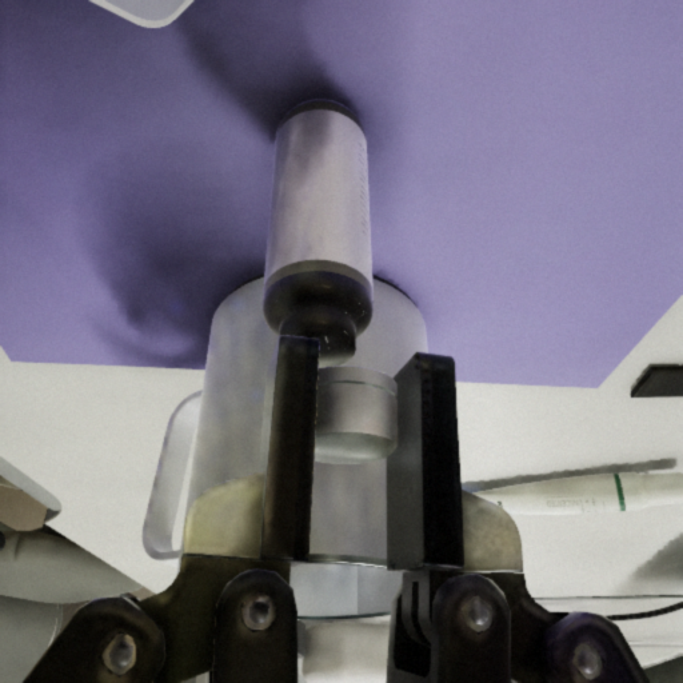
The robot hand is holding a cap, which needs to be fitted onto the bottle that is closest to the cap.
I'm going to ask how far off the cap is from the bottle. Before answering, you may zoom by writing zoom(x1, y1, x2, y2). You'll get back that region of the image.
zoom(260, 250, 510, 500)
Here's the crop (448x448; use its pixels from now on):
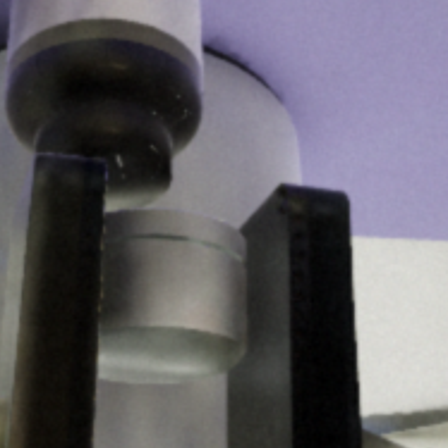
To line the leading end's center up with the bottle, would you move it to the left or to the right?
Left
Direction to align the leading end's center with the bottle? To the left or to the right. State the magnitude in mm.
Left, 6 mm
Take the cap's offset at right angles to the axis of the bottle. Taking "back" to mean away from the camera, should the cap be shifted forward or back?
forward
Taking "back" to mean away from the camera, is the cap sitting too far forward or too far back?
too far back
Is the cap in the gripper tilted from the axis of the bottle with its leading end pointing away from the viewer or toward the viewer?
Toward
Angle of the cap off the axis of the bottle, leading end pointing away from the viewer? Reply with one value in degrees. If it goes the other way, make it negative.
-6
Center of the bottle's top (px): x=102, y=178
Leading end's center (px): x=152, y=245
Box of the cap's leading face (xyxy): [58, 205, 246, 280]
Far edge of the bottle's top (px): x=103, y=214
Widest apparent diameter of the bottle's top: 139 px
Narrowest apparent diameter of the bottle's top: 75 px
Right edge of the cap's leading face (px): x=246, y=247
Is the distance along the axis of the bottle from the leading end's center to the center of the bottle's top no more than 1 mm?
No
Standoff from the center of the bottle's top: 7 mm
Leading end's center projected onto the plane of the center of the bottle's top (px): x=152, y=193
